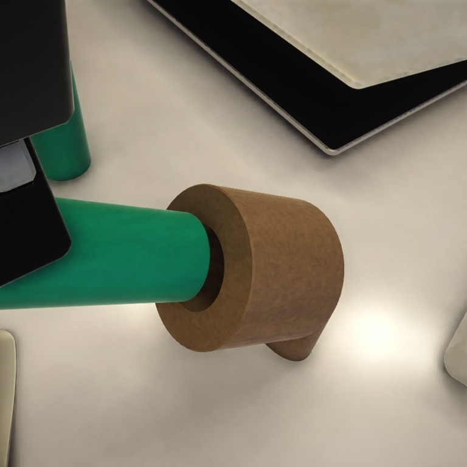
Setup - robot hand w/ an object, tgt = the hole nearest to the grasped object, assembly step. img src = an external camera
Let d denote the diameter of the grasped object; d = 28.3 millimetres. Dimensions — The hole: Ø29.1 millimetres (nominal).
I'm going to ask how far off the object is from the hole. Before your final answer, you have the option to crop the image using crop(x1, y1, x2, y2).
crop(10, 150, 230, 370)
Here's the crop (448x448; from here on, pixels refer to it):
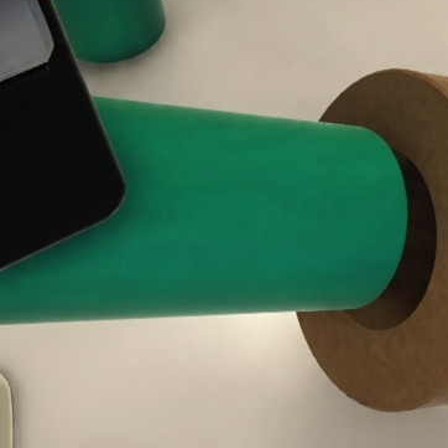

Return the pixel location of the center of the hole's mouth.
(376, 238)

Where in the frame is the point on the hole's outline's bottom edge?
(374, 330)

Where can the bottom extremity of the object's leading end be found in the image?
(348, 308)

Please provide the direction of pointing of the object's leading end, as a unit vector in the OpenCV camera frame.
[0.74, 0.06, 0.67]

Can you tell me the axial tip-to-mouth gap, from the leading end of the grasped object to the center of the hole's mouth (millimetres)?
5.6

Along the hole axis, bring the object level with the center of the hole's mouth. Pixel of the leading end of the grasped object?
(380, 217)

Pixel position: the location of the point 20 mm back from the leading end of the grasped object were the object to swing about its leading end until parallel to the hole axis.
(236, 213)

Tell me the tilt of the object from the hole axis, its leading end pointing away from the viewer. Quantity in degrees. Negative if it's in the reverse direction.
0

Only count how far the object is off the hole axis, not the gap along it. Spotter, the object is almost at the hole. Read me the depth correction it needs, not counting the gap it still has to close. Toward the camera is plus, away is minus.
-0.7 mm

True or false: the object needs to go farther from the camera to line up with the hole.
True

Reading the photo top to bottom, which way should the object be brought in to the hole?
Toward the bottom

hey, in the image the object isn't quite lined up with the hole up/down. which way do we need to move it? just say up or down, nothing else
down

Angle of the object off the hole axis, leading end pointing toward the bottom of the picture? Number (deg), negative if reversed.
0

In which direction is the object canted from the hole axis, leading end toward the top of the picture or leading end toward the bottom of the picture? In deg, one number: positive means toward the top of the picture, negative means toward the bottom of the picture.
0
